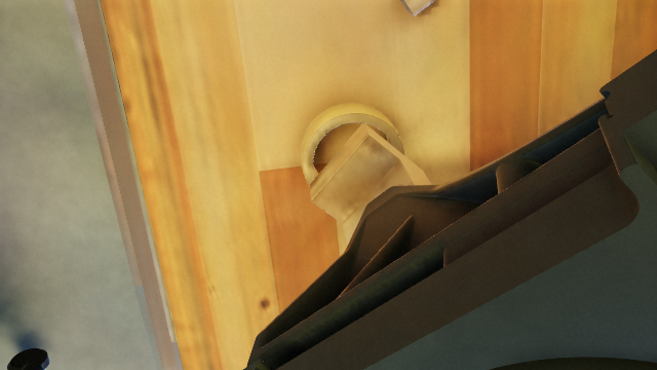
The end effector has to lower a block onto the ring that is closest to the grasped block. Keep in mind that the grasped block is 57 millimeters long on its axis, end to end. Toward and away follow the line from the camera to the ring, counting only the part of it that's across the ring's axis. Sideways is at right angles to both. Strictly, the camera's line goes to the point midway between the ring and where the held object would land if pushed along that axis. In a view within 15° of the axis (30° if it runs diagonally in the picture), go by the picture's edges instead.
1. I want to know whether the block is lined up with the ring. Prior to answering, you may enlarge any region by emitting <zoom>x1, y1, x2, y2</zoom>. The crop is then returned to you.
<zoom>270, 50, 460, 240</zoom>
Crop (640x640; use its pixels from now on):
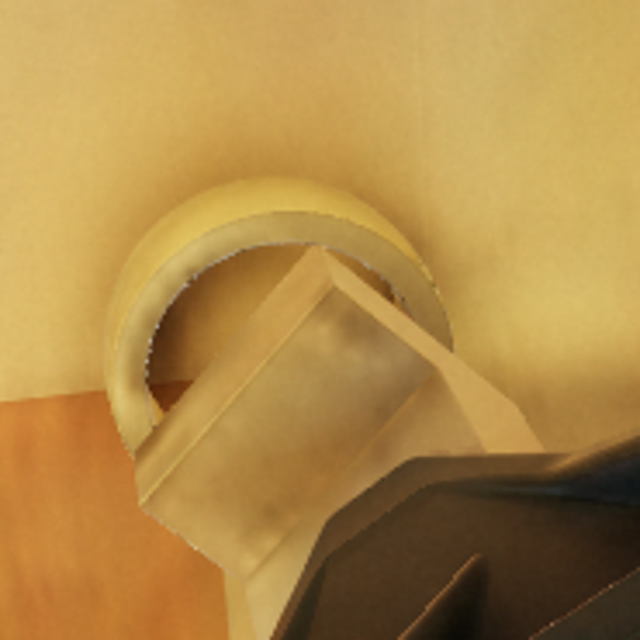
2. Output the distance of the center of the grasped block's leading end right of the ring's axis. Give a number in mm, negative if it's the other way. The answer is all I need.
2.0
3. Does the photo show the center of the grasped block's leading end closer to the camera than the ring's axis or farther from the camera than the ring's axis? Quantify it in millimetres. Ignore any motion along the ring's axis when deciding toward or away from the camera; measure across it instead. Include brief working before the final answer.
Leading end at [324, 429], ring at [285, 379]
Gap along the axis ≈ 23.3 mm
Pushed straight on, it lands at [295, 356]
Its miss has a component of 17.0 px closer to the camera
Scale that way ≈ 8.02 px/mm
Offset = 17.0 / 8.02 = 2.1 mm
Answer: closer, 2.1 mm
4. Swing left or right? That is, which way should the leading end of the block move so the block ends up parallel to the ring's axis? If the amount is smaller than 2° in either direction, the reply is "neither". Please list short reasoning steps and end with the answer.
Leading end at [324, 429]
10 mm back along its center line: [337, 464]
If it were straight, that would be at [339, 465]
The difference has a component of 1.2 px left
At about 9.9 px/mm, that's 1.2 / 9.9 = 0.1 mm
Its back end leans asin(0.1 / 10) = 1° that way, so its leading end points right
Answer: neither
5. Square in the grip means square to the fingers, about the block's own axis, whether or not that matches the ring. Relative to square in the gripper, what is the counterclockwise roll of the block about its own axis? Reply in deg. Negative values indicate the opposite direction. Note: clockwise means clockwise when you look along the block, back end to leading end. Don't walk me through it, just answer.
3
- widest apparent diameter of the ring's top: 350 px
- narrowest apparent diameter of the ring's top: 324 px
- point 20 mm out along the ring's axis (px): [309, 442]
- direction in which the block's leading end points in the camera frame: [-0.07, -0.36, 0.93]
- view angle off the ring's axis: 21°
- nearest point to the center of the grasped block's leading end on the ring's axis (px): [313, 453]
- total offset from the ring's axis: 2.9 mm
